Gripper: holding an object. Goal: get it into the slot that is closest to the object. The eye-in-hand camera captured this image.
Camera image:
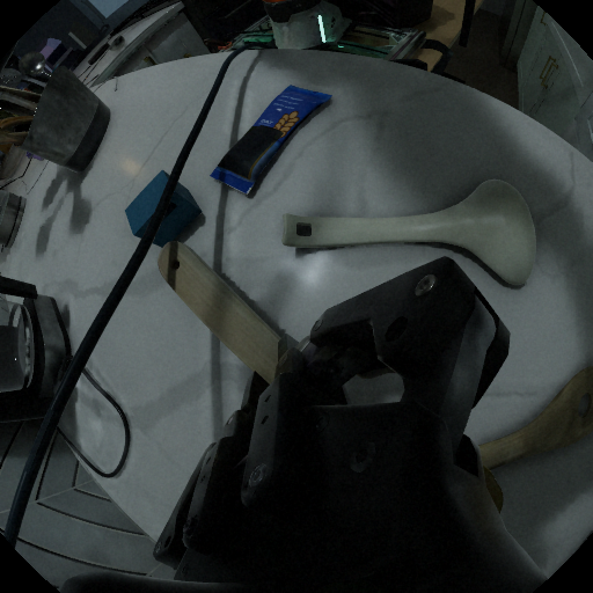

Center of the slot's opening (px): (162, 215)
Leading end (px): (165, 249)
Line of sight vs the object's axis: 48°
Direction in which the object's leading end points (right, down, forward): [-0.73, -0.64, 0.24]
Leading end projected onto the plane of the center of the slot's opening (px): (149, 215)

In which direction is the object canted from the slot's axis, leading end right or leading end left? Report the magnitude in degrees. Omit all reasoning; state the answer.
Left, 11°

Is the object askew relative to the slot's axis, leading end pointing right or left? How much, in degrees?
Left, 11°

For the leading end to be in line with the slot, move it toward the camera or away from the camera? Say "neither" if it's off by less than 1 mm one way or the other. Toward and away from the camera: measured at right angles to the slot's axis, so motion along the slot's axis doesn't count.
Away

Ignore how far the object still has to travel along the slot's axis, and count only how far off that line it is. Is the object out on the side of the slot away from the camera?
No

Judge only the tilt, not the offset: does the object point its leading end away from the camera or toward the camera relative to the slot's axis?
Away

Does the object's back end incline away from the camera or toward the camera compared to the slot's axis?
Toward
